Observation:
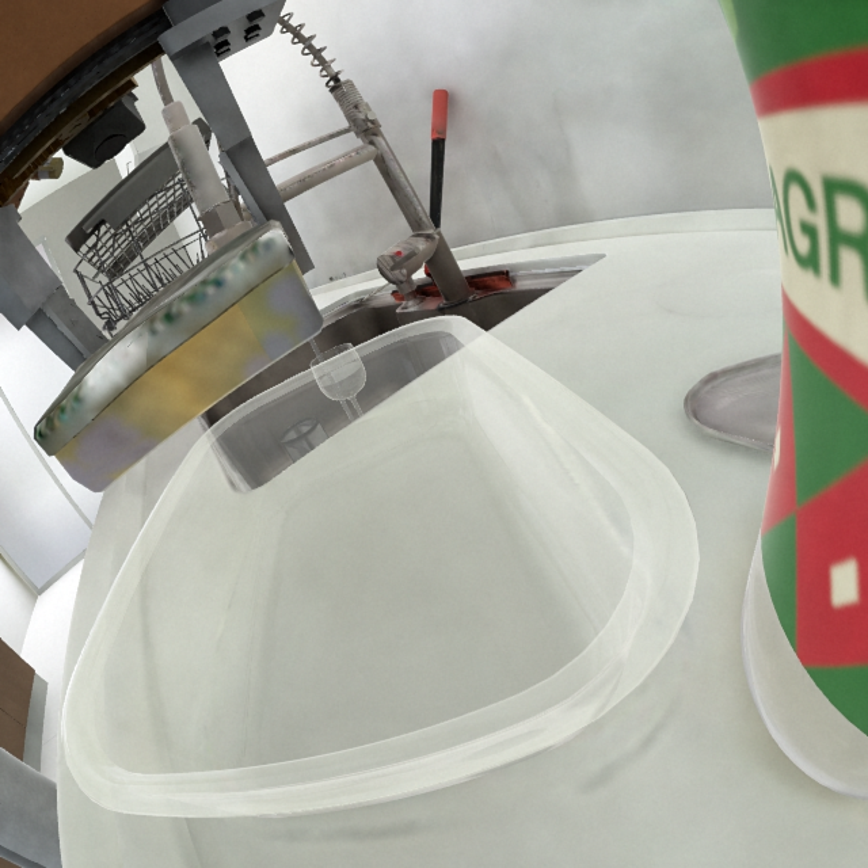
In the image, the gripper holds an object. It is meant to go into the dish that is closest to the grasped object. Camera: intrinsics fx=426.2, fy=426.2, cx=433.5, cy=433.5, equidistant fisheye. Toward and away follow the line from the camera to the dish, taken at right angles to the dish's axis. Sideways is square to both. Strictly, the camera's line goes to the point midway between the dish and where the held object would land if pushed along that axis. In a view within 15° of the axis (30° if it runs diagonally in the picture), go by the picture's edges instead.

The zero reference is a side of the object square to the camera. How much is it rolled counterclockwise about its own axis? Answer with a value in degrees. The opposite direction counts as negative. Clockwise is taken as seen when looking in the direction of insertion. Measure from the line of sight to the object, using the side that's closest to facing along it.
-16.4
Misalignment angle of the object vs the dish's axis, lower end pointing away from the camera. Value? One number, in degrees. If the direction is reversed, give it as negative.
+8.2
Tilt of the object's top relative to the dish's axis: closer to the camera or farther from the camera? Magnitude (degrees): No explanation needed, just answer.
closer, 8.2°
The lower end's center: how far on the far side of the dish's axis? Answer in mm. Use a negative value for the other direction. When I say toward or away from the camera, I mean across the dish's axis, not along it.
+15
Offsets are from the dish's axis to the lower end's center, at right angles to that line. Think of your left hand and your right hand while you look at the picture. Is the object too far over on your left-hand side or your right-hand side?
It's too far over on the left-hand side.
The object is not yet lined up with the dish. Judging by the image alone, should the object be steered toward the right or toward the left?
Toward the right
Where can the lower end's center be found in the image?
[215, 346]
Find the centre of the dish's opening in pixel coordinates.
[303, 451]
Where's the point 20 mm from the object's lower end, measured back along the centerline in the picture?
[175, 290]
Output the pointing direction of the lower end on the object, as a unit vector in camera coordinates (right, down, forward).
[0.39, 0.69, 0.61]
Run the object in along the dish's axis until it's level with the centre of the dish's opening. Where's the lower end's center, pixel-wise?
[275, 448]
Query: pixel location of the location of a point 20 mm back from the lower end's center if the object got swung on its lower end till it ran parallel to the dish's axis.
[183, 285]
